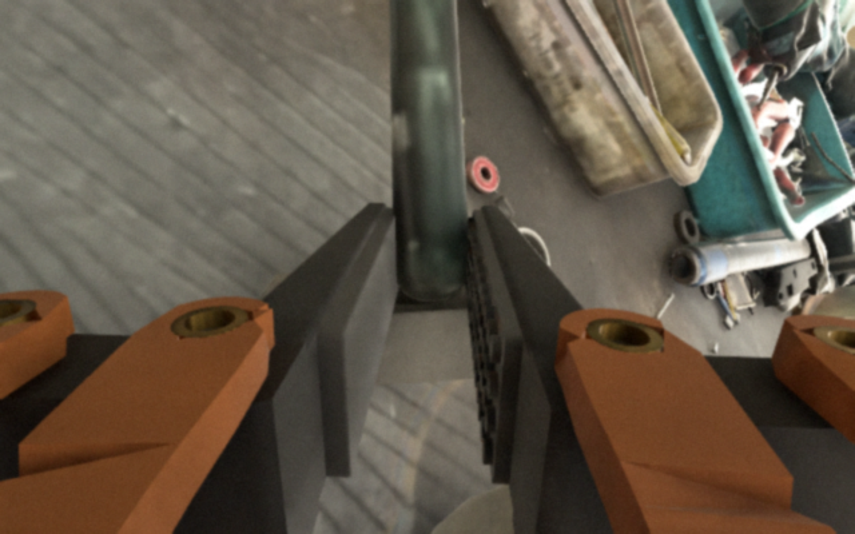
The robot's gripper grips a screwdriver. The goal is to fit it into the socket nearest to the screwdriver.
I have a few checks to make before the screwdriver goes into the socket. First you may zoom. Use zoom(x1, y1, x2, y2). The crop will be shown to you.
zoom(330, 0, 740, 410)
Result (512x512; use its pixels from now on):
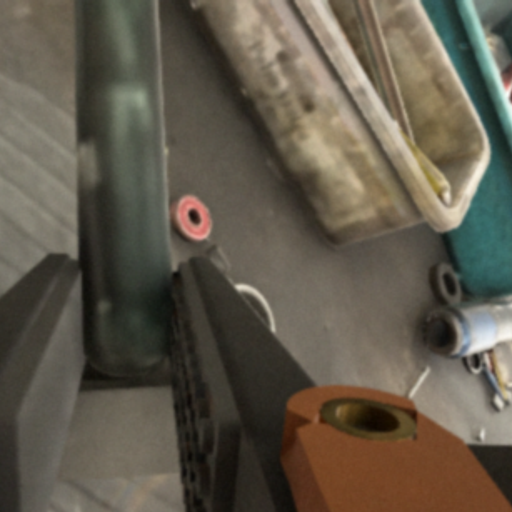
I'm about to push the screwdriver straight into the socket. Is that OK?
Not yet. Swing the screwdriver's tail end 3 deg away from the viewer, pivoting on its leading end. Move the screwdriver 4.0 mm to the left and 8.5 mm away from the viewer. Then guide it straight in.
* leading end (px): [129, 372]
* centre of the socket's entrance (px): [108, 363]
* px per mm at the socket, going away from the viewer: 1.8
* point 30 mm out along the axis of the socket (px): [99, 217]
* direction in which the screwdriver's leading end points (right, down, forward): [0.06, 0.92, 0.38]
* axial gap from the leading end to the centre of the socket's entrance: 1.3 mm
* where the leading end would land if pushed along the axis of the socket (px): [129, 378]
